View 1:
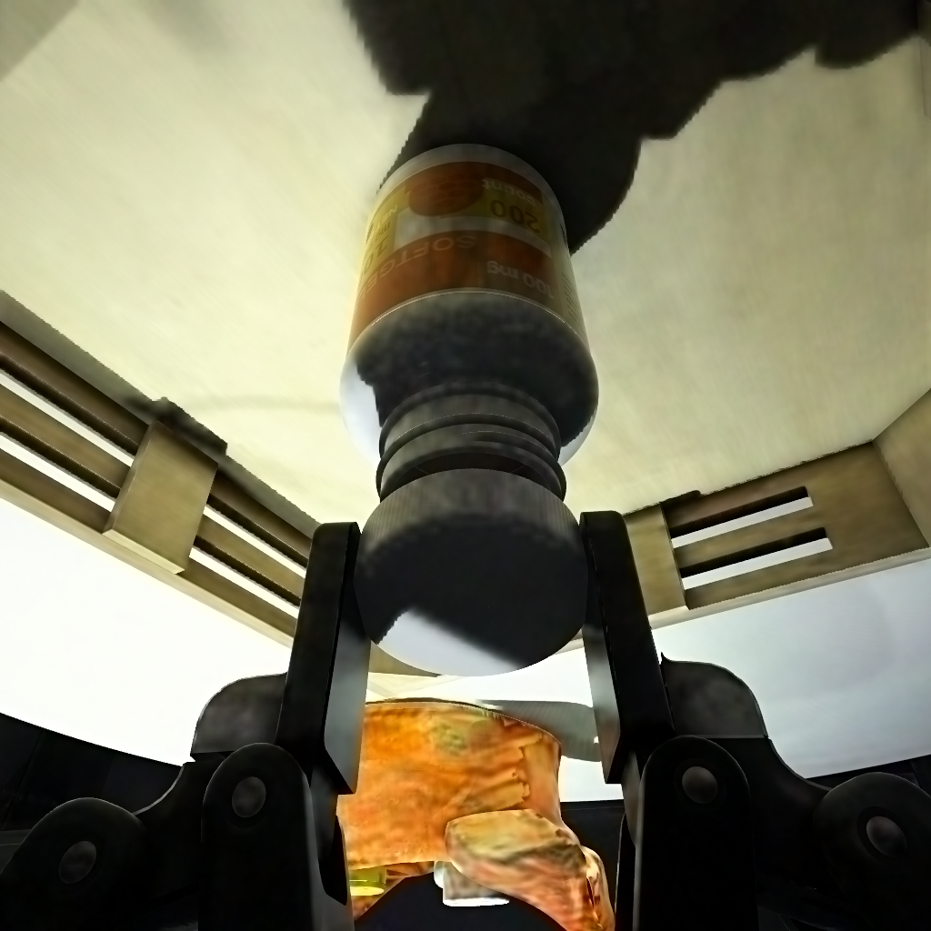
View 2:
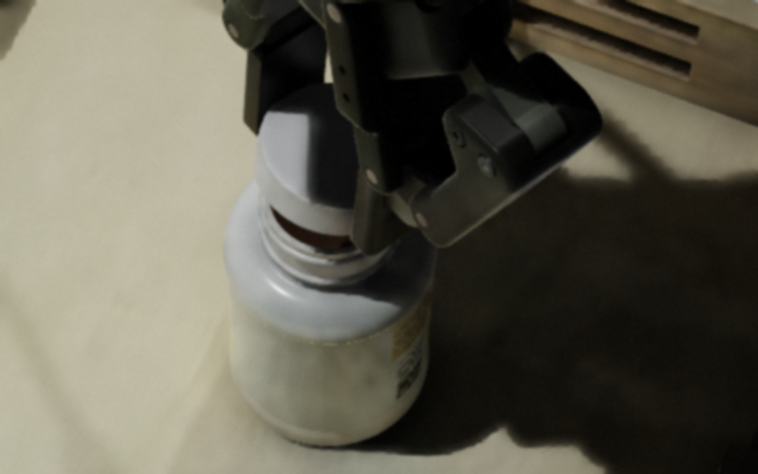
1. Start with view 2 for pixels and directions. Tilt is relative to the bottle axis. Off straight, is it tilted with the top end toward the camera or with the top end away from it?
Top away
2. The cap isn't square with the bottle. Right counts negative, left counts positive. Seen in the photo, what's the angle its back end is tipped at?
-11°
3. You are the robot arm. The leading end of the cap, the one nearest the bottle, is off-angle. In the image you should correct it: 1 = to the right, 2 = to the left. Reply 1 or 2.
1
